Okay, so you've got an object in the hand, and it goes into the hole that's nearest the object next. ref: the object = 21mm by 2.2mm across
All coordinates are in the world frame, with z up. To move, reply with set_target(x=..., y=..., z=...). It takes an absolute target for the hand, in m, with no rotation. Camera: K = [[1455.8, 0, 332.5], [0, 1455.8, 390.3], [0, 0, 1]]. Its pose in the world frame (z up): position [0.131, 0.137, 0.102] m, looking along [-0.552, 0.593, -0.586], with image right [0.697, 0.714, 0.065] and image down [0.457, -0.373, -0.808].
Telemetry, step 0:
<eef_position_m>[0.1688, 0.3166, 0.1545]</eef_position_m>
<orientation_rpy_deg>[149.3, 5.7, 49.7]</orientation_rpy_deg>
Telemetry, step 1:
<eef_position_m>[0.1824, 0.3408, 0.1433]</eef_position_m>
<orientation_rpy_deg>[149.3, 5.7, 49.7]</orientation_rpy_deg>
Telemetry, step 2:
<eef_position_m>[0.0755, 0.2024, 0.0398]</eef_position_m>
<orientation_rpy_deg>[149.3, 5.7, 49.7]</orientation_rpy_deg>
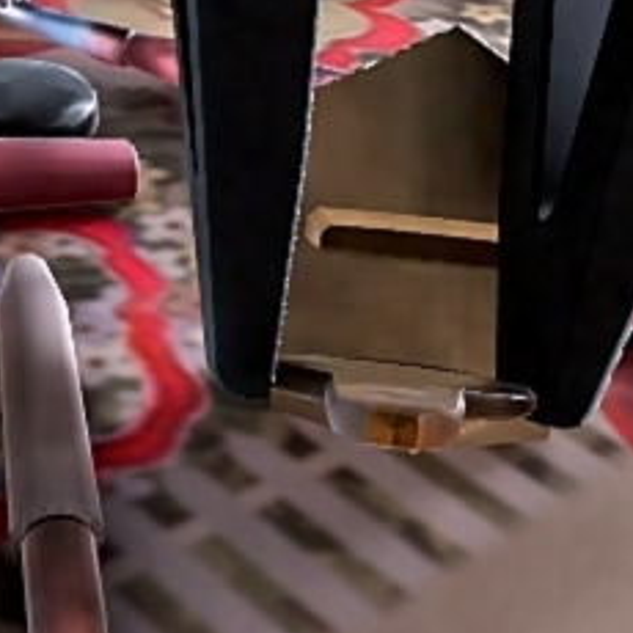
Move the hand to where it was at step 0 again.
set_target(x=0.1688, y=0.3166, z=0.1545)

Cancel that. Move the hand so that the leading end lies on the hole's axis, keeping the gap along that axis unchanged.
set_target(x=0.0731, y=0.2086, z=0.0495)
